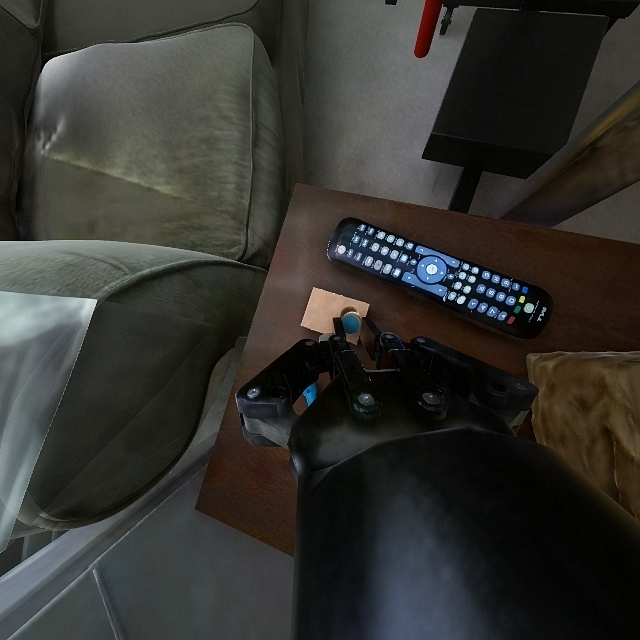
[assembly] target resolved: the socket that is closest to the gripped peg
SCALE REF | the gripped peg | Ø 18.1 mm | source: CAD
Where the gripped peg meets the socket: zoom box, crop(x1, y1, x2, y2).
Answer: crop(290, 260, 390, 360)
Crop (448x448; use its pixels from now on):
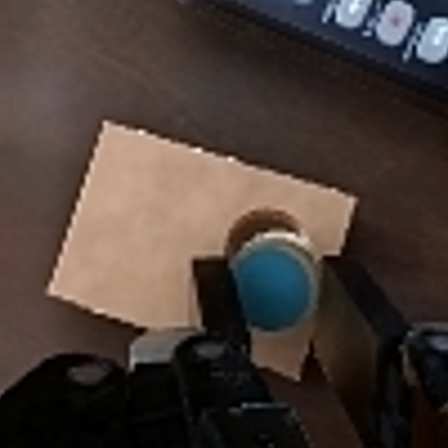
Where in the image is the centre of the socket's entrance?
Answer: (266, 250)
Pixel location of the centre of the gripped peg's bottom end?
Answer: (277, 273)
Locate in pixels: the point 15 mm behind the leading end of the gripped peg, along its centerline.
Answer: (273, 283)
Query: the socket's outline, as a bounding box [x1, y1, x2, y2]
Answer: [223, 208, 310, 293]
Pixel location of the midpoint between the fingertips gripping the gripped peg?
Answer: (270, 302)
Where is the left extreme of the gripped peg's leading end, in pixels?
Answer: (234, 273)
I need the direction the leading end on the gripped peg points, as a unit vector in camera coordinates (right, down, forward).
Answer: [0.21, -0.12, 0.97]
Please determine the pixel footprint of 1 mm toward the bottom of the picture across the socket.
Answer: 4.5
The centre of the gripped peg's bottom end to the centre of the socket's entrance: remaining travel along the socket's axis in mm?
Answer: Unclear from nearly end-on: probably 0 to 15 mm. A look from the side would help.
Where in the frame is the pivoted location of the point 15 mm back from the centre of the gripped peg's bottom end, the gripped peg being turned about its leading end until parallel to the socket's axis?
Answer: (280, 267)
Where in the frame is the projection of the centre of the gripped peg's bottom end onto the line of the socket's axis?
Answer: (267, 247)
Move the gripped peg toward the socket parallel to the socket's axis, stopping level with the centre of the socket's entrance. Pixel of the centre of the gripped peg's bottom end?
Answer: (276, 276)
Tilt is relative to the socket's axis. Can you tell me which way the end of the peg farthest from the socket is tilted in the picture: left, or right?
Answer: Left
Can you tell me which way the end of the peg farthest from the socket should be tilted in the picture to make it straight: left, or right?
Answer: Right
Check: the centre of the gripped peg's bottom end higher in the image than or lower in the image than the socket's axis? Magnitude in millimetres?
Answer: Lower, 5.7 mm
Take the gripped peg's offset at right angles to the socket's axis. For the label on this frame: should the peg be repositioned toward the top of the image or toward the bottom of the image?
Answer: Top
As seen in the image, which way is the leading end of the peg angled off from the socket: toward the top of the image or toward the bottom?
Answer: top
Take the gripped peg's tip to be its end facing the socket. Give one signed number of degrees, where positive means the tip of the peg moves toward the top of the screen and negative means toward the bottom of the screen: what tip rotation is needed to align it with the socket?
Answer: -12
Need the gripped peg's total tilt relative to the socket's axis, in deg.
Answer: 13°
